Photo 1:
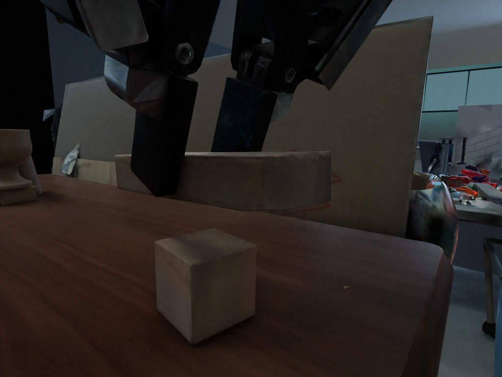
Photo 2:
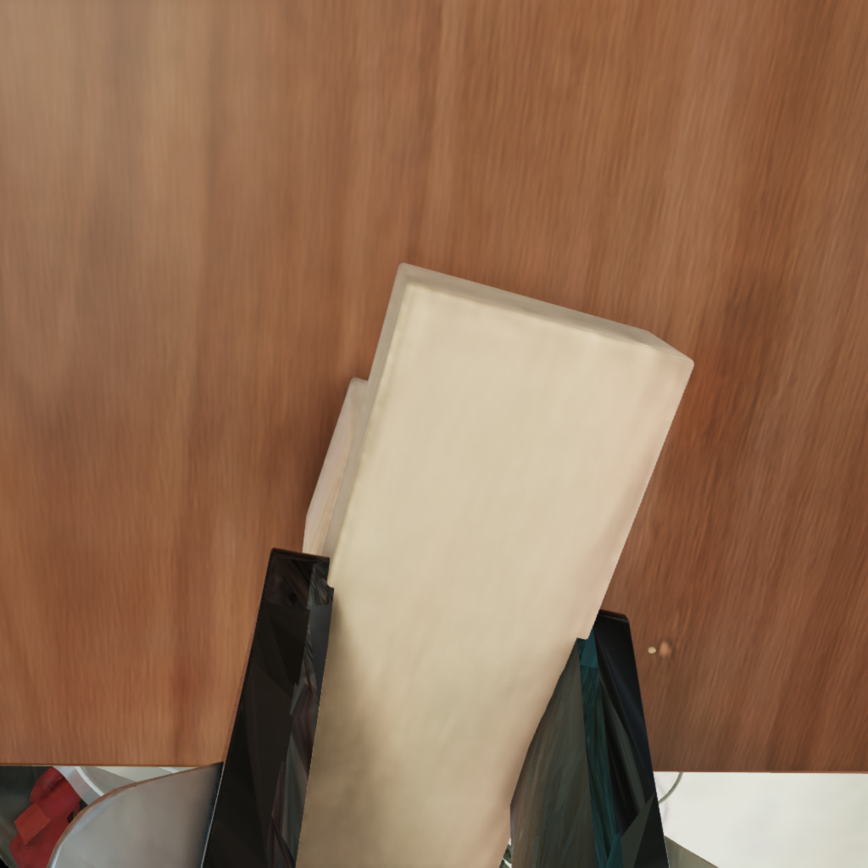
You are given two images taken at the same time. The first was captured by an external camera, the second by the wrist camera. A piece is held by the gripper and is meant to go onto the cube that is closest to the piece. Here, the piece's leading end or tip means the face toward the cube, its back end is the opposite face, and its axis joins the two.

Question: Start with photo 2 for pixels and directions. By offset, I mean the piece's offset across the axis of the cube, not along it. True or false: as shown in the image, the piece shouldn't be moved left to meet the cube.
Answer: True
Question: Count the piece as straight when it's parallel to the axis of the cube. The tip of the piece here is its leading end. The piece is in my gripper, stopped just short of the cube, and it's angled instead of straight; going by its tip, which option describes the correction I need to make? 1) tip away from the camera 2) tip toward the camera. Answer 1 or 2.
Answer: 2
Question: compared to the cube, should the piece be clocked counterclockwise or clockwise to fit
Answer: clockwise
